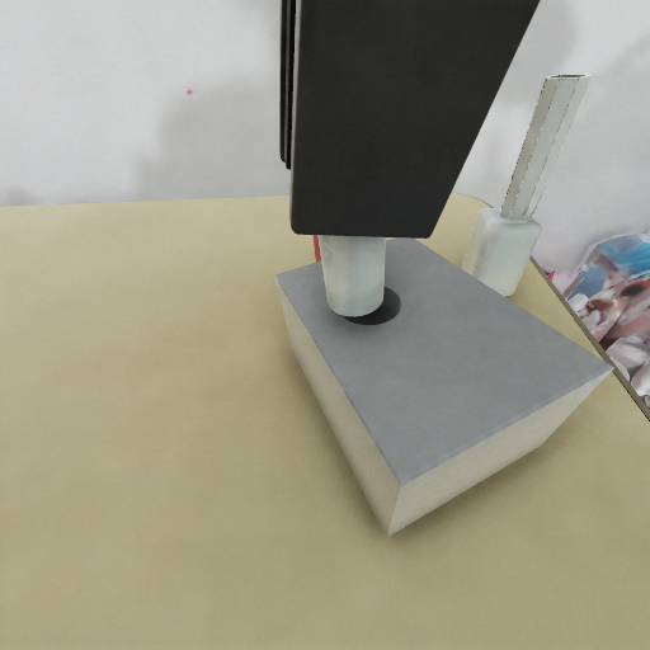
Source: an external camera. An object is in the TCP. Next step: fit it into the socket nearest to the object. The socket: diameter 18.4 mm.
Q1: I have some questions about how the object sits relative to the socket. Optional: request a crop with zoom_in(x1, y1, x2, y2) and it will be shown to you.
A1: zoom_in(270, 200, 450, 380)
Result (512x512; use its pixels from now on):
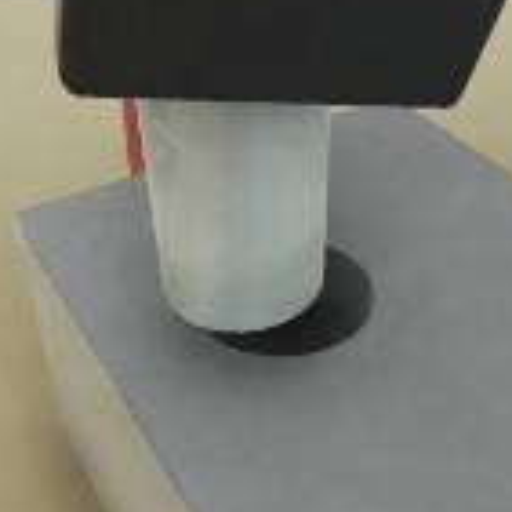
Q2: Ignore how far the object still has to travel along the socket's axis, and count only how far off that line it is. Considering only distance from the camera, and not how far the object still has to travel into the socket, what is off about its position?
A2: It is too close to the camera
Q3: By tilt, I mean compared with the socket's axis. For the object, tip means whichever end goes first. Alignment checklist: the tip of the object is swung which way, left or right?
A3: right
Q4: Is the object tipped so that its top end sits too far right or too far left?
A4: left
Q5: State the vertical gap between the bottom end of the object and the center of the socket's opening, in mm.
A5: 3 mm
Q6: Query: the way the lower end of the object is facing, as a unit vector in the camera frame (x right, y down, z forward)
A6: [0.12, 0.69, 0.71]
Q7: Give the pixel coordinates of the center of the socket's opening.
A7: (279, 292)
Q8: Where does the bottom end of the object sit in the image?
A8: (243, 288)
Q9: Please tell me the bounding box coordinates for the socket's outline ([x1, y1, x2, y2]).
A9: [188, 237, 375, 356]
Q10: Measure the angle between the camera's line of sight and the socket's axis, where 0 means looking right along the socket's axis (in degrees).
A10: 51°
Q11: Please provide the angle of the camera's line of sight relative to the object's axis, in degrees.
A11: 48°
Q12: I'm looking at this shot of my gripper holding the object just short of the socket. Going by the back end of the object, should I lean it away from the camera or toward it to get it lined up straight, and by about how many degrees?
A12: Away from the camera, 3°
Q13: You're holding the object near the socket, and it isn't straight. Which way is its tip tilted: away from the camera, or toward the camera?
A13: away
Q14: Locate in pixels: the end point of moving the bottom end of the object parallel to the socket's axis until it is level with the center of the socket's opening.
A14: (243, 309)
